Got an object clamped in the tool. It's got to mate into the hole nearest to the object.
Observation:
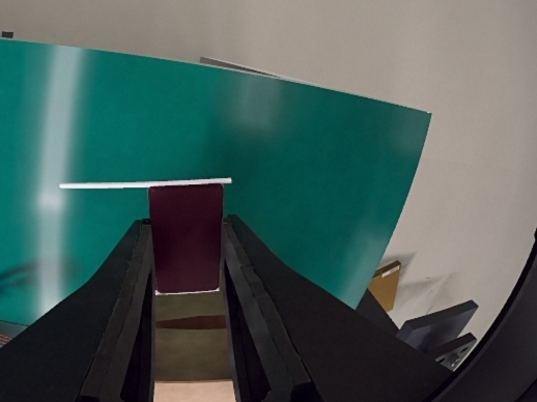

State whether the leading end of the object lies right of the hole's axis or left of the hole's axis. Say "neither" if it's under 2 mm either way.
Left

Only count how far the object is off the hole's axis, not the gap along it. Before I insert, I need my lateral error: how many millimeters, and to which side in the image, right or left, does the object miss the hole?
16.4 mm, left

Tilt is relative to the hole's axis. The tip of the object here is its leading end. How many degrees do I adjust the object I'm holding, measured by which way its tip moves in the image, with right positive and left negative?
-4°

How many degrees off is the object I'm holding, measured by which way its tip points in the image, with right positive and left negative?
4°

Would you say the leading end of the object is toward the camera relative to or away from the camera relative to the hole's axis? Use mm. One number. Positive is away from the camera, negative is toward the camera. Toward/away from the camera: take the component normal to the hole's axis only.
-10.9

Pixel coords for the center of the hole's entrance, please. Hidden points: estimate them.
(196, 322)

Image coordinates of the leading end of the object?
(154, 293)

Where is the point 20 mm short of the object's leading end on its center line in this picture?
(150, 249)

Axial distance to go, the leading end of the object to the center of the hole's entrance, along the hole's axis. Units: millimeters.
27.5 mm

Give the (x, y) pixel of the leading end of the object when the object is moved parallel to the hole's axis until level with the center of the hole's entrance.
(156, 340)
